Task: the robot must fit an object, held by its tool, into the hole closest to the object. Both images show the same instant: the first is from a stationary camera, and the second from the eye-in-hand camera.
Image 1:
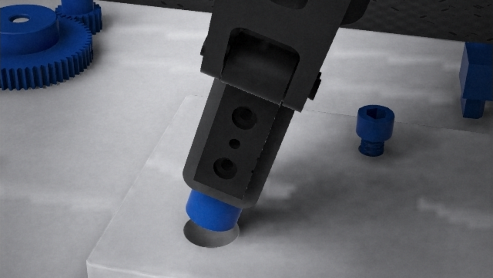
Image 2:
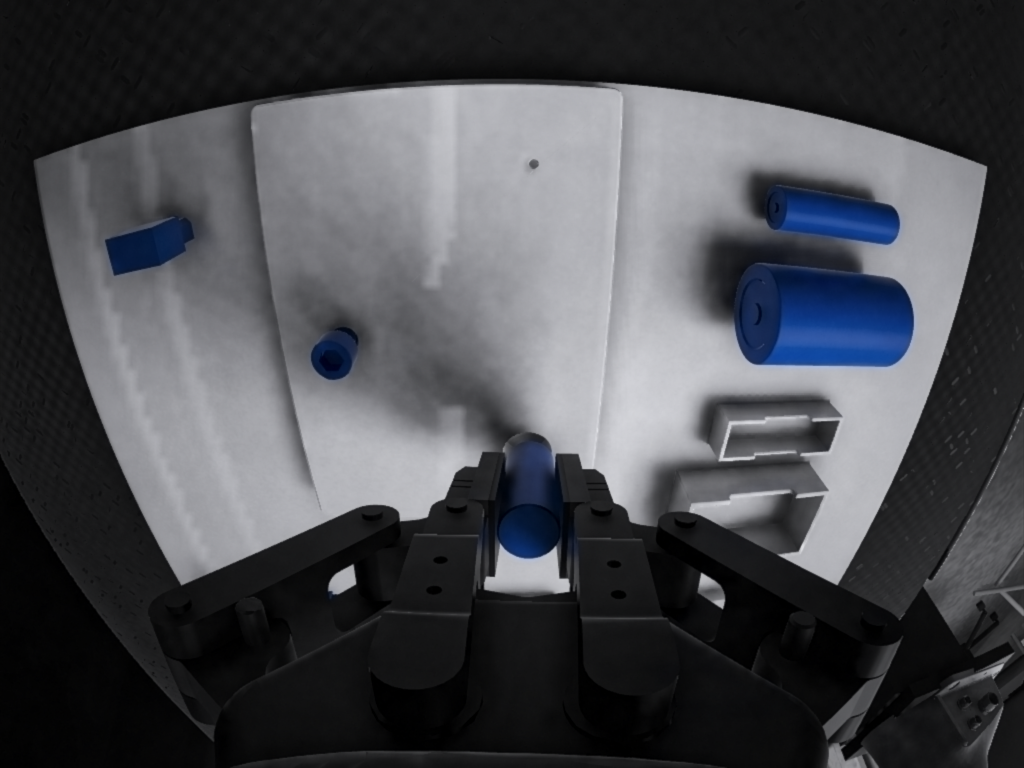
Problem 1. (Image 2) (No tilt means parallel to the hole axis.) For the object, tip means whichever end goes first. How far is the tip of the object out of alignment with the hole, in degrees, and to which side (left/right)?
2 degrees, right
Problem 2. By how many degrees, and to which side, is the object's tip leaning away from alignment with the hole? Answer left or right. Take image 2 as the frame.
2 degrees, right
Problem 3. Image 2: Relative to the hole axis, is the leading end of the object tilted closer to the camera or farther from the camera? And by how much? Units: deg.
farther, 17°
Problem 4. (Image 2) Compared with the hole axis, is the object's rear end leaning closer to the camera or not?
yes
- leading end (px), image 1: (211, 214)
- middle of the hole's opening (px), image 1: (211, 229)
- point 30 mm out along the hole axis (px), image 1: (211, 146)
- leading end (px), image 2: (530, 463)
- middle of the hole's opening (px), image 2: (527, 452)
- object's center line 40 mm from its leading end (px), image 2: (529, 516)
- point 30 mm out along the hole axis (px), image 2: (531, 511)
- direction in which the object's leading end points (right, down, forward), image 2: [0.04, -0.22, 0.98]
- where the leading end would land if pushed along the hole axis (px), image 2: (529, 452)
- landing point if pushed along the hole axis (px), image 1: (211, 230)
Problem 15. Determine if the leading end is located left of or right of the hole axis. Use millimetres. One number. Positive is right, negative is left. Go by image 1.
-0.1
